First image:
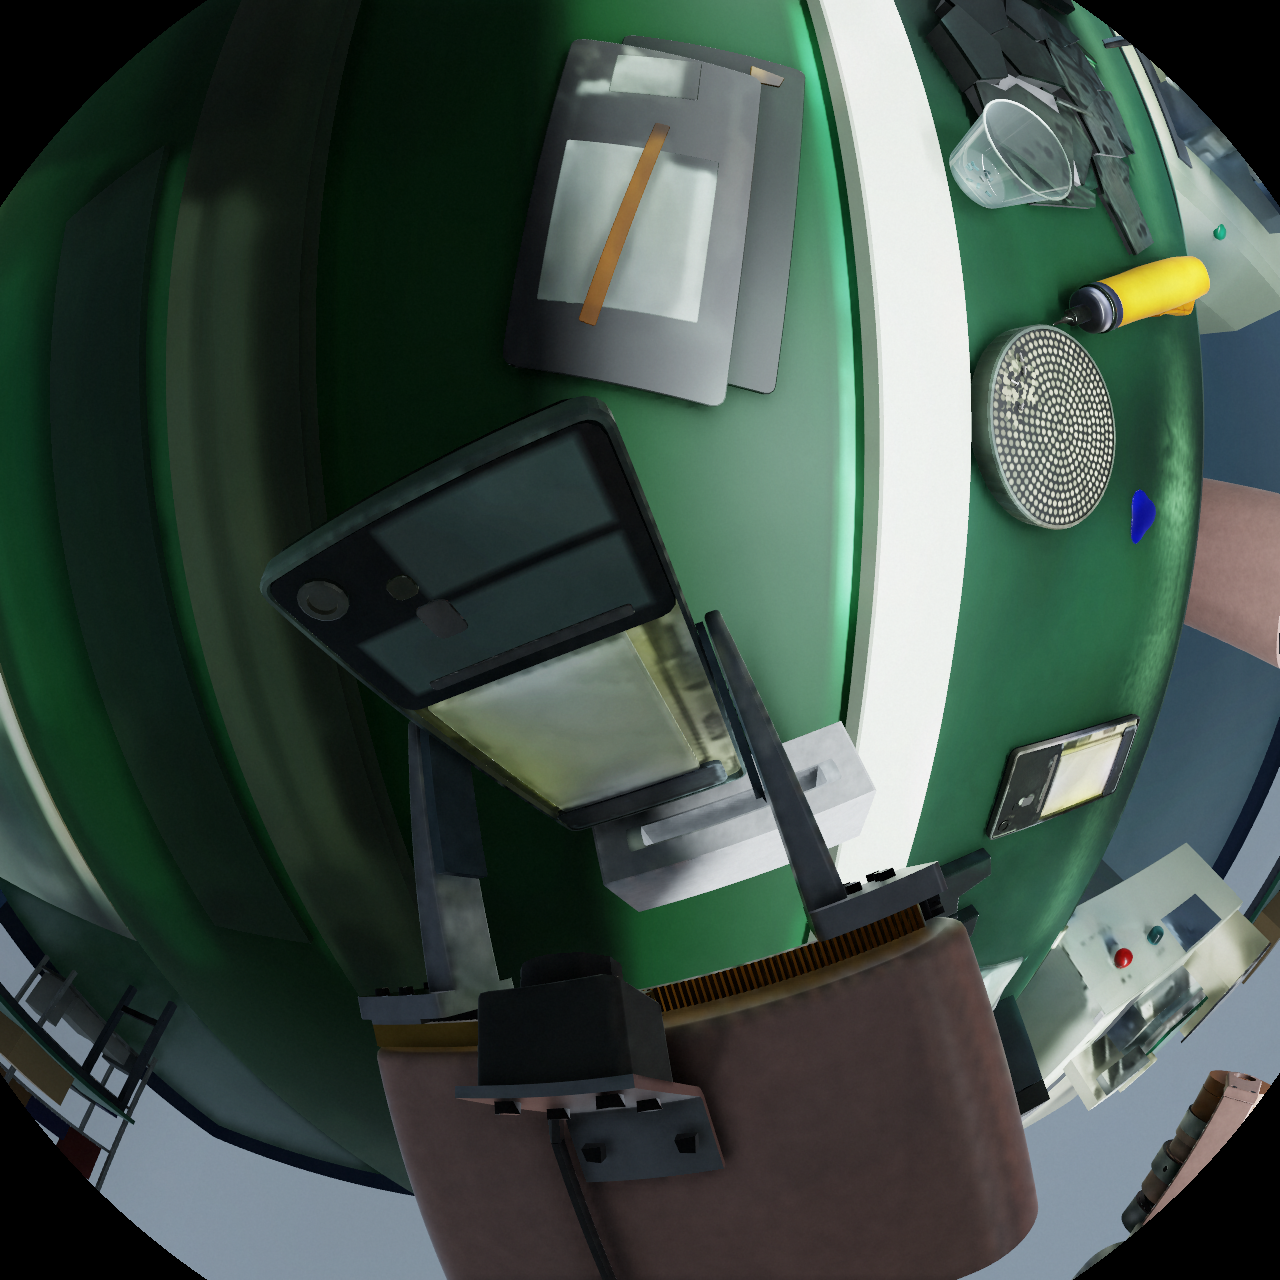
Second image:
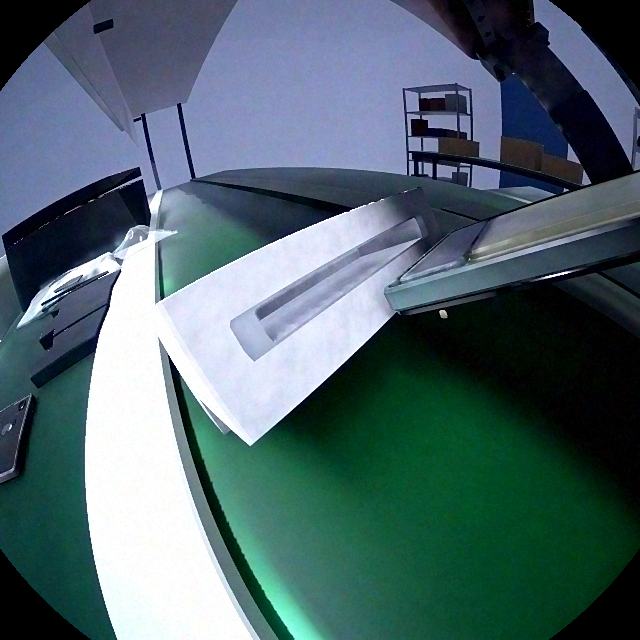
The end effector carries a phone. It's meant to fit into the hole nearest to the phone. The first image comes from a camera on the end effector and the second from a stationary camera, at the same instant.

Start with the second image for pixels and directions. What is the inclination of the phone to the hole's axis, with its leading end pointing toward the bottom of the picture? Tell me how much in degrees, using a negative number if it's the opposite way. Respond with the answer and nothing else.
4
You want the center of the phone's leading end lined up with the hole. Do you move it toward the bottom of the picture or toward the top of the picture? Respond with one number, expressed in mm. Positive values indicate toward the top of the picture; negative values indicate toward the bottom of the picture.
6.3
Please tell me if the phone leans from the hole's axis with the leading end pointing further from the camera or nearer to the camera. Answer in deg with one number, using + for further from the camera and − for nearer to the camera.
-4
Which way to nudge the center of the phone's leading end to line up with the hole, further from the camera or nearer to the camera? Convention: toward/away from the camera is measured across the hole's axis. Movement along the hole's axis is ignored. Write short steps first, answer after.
The second image: leading end at (429,262), hole at (366,260)
The first image: leading end at (656,798), hole at (734,806)
Let g be the gap along the axis, d the offset away from the second image's camera, and s the offset downward in the second image
s ≈ 6.3 mm
In the second image it looks 22.8 mm out along the axis: 0.76 g + 0.65 d - 0.03 s = 22.8
In the first image it looks -29.8 mm across the axis (right is positive): -0.99 d + 0.12 s = -29.8
Solving: g = 3.9 mm, d = 30.9 mm
Final answer: Nearer
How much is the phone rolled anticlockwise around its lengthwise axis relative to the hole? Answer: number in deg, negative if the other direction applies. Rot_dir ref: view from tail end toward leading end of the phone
-1
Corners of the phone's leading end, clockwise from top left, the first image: (572,815), (739,760), (745,777), (575,832)
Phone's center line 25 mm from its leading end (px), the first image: (638,777)
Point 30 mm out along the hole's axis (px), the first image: (726,776)
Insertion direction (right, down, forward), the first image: [0.24, 0.63, 0.74]
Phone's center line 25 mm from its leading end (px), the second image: (489,242)
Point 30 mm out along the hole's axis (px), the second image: (457,233)
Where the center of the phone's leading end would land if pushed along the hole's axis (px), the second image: (420,264)
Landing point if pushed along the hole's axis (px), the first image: (658,801)
